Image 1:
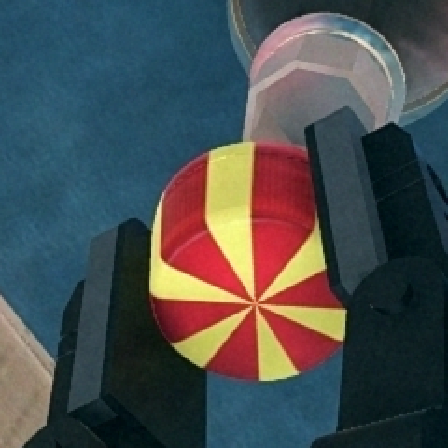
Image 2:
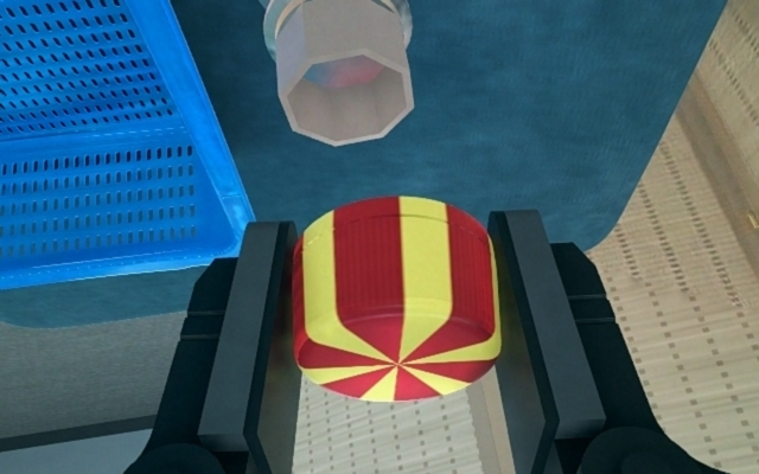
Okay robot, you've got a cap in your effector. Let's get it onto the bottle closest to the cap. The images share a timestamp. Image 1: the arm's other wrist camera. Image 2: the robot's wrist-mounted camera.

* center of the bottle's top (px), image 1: (312, 128)
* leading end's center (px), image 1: (259, 232)
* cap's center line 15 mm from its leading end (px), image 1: (256, 291)
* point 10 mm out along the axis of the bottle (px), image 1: (303, 152)
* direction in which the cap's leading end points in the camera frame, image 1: [0.02, -0.48, 0.88]
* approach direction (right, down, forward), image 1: [0.17, -0.42, 0.89]
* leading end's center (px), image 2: (393, 261)
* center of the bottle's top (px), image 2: (348, 101)
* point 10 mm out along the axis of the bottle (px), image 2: (354, 142)
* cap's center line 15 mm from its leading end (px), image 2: (397, 345)
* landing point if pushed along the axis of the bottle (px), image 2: (367, 98)
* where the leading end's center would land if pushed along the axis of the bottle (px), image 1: (295, 137)
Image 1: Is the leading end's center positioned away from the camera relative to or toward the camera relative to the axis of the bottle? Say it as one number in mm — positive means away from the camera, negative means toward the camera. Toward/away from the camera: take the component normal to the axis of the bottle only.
2.8
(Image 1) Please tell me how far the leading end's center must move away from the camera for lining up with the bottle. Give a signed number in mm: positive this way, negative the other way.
-2.8
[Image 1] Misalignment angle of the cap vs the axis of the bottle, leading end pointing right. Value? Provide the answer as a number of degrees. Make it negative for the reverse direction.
-10
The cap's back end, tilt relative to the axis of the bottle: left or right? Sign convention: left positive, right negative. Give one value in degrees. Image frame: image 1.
-10
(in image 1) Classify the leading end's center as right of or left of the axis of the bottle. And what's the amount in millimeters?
left, 2.2 mm
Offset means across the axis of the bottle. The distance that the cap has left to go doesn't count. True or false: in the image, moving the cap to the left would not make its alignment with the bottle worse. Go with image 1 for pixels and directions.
False
